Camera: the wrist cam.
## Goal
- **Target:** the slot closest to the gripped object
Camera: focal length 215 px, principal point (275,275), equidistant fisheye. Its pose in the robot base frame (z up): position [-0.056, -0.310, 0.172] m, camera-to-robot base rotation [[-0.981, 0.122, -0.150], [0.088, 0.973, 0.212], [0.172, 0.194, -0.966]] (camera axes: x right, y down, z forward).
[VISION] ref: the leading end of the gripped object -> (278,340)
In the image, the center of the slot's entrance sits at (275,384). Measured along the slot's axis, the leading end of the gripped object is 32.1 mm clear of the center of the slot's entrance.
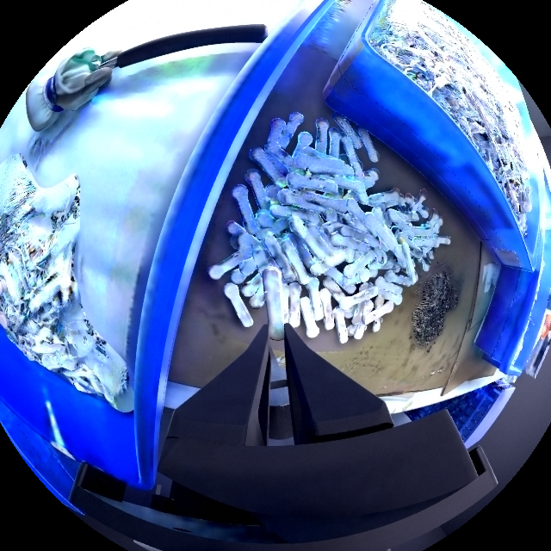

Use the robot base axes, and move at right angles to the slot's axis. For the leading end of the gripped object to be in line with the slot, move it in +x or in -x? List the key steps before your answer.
Move right ≈ -4.1 mm, along [-0.99, 0.00, 0.12]
Move away from the camera ≈ -0.5 mm, along [-0.12, 0.00, -0.99]
x: -4.1 × -0.99 + -0.5 × -0.12 = 4.1 mm
Answer: +x
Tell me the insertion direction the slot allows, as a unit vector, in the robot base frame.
[0.00, 1.00, 0.00]
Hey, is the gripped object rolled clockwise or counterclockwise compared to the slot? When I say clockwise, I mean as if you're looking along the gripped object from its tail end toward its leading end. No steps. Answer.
clockwise
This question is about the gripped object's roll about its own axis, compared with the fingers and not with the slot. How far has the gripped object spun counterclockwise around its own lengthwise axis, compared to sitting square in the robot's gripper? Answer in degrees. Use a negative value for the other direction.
-7
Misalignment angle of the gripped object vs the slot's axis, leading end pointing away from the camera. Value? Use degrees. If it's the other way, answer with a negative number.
-1
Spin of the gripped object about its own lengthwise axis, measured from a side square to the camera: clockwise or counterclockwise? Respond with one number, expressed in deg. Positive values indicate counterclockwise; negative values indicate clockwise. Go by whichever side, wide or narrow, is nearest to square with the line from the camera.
-9
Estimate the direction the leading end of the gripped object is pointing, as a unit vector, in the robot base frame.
[-0.01, 1.00, 0.01]
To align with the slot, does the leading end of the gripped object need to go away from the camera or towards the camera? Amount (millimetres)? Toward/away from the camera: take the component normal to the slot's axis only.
0.5 mm towards
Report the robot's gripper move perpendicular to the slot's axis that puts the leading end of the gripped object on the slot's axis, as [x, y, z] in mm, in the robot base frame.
[4.1, 0.0, 0.0]
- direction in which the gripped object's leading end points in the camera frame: [0.10, 0.98, 0.20]
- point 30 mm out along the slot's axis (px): (271,344)
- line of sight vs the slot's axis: 49°
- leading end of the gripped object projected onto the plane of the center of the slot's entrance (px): (282,383)
